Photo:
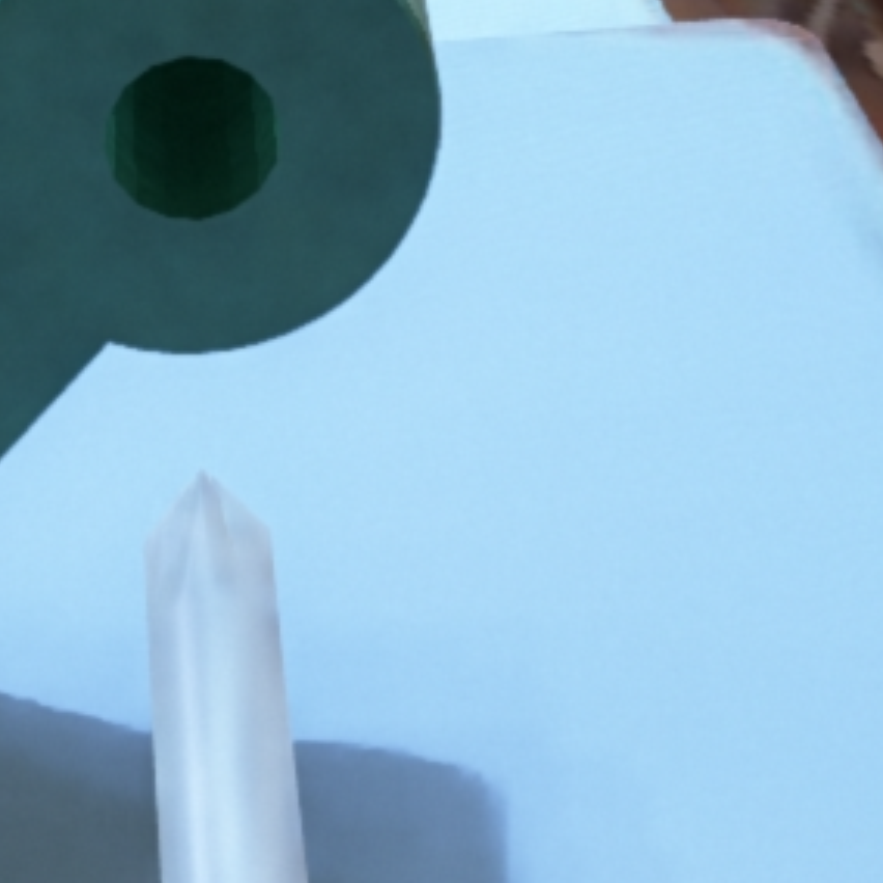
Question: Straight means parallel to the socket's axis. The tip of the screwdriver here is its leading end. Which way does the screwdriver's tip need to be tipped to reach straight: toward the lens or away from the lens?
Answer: Toward the lens, by 2°.
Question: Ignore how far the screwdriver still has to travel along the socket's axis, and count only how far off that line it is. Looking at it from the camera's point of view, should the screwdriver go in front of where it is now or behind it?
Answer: front
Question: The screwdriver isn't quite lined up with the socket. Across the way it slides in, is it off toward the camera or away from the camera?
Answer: away
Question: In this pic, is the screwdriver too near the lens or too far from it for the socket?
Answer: Too far
